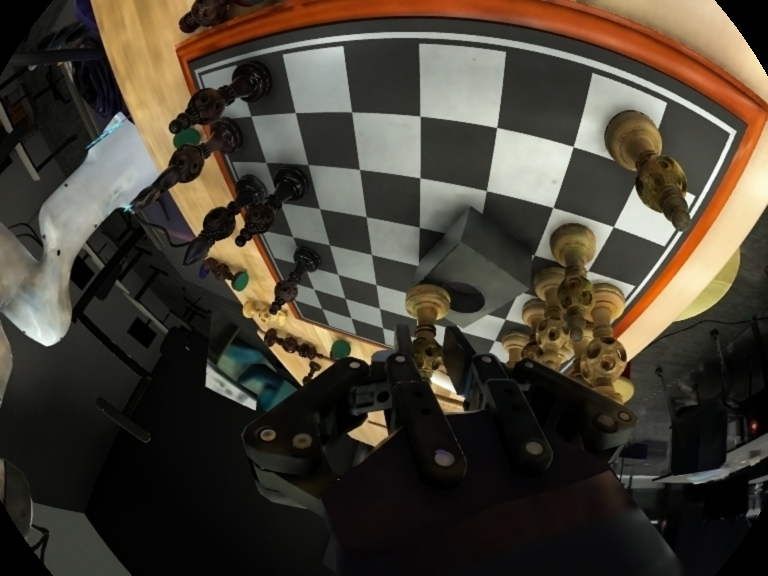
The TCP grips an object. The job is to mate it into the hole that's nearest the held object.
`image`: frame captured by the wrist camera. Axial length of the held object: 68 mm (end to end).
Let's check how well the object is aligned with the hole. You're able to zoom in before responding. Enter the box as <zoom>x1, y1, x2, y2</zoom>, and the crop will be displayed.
<zoom>340, 240, 500, 400</zoom>
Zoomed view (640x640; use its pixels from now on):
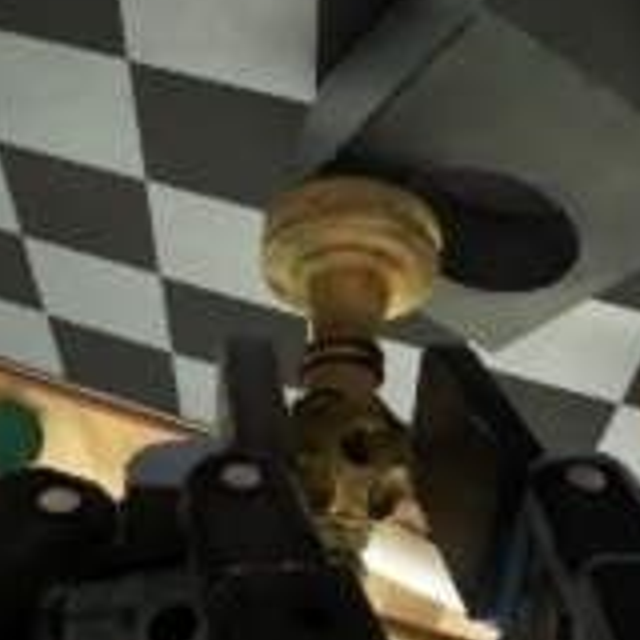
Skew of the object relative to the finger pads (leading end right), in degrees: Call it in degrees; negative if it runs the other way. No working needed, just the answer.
8
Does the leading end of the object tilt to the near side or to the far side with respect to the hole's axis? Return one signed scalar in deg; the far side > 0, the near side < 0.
4
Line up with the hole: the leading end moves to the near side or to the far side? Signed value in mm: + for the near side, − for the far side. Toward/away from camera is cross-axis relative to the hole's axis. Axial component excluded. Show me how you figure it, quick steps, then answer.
Leading end at (353, 230), hole at (483, 233)
Gap along the axis ≈ 6.3 mm
Pushed straight in, it lands at (364, 200)
Its miss has a component of 4.9 px to the far side
Scale that way ≈ 3.67 px/mm
Offset = 4.9 / 3.67 = 1.3 mm
=> 1.3
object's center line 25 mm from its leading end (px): (344, 364)
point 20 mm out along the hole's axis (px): (453, 336)
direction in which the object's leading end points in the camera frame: [0.14, -0.77, 0.63]
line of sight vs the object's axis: 52°
